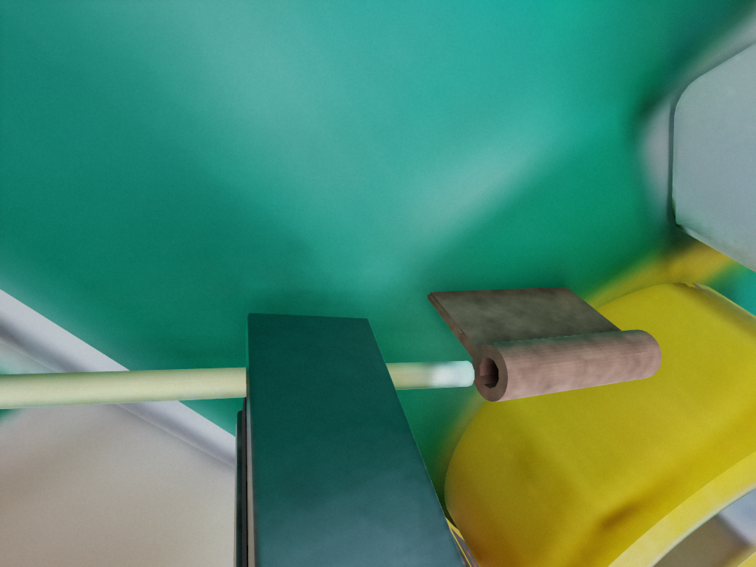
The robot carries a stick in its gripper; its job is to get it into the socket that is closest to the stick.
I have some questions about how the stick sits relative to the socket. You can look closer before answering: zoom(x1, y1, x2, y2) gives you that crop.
zoom(370, 300, 500, 430)
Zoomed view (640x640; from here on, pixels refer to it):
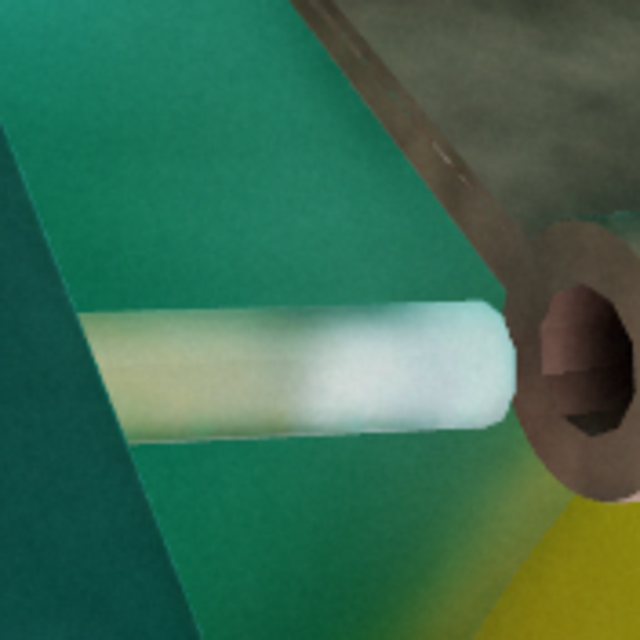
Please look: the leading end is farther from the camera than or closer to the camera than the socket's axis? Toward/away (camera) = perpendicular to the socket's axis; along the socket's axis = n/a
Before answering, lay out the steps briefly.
Leading end at [483, 363], socket at [586, 359]
Gap along the axis ≈ 1.6 mm
Pushed straight in, it lands at [513, 360]
Its miss has a component of 72.0 px farther from the camera
Scale that way ≈ 14.27 px/mm
Offset = 72.0 / 14.27 = 5.0 mm
Final answer: Farther
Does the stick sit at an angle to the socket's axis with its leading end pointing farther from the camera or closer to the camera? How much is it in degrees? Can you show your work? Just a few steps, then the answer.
If it were straight, the stick would be seen about 55° from end-on
It's seen about 60° from end-on
Its back end leans 60 - 55 = 5° farther from the camera, so its leading end points closer to the camera
Final answer: Closer, 5°
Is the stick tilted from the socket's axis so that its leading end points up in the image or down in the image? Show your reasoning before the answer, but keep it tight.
Leading end at [483, 363]
10 mm back along its center line: [273, 372]
If it were straight, that would be at [285, 388]
The difference has a component of 18.0 px up in the image
At about 24.53 px/mm, that's 18.0 / 24.53 = 0.7 mm
Its back end leans asin(0.7 / 10) = 4° that way, so its leading end points down in the image
Final answer: Down
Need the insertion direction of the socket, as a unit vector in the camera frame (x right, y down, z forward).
[0.90, -0.03, 0.44]
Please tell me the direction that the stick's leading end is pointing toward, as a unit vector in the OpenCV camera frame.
[0.94, 0.03, 0.34]
